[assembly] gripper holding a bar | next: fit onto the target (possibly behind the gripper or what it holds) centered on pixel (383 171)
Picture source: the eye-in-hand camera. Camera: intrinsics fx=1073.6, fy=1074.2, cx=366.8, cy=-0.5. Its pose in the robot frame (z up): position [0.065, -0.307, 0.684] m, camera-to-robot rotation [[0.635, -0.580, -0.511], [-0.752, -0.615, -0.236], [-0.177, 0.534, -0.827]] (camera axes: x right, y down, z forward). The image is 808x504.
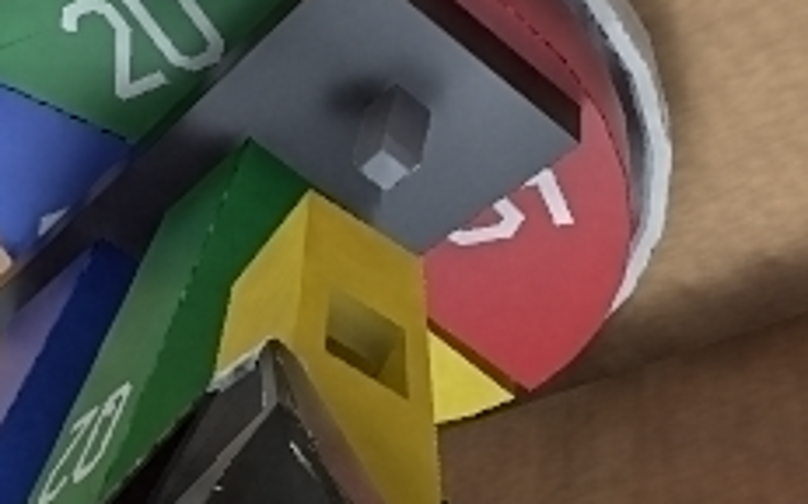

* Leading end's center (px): (327, 272)
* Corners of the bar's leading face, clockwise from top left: (310, 187), (423, 259), (343, 353), (231, 285)
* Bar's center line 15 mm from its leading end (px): (320, 369)
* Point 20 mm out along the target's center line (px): (352, 294)
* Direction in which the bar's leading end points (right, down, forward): [0.00, -0.33, 0.94]

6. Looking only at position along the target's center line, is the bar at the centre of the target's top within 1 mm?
No
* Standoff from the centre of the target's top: 23.8 mm
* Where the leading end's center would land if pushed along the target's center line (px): (368, 124)
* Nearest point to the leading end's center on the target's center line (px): (346, 322)
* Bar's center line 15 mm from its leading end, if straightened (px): (292, 397)

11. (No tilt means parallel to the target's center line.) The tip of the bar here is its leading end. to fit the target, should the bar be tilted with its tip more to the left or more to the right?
right

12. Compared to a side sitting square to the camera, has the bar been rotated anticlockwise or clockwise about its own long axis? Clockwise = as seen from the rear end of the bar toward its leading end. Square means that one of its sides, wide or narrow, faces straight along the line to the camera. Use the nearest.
Clockwise

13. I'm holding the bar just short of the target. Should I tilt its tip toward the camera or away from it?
Toward the camera.

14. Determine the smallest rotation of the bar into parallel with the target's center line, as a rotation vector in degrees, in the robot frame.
[1, -17, 0]

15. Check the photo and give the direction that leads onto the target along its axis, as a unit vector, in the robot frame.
[0.00, 0.00, -1.00]

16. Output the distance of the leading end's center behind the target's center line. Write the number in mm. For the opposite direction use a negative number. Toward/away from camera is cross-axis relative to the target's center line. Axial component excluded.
-6.6

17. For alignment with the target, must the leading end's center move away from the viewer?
Yes

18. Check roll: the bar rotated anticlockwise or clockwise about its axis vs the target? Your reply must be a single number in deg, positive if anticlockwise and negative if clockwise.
+5

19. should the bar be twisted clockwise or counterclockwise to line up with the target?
clockwise

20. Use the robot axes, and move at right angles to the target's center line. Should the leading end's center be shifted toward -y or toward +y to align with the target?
-y
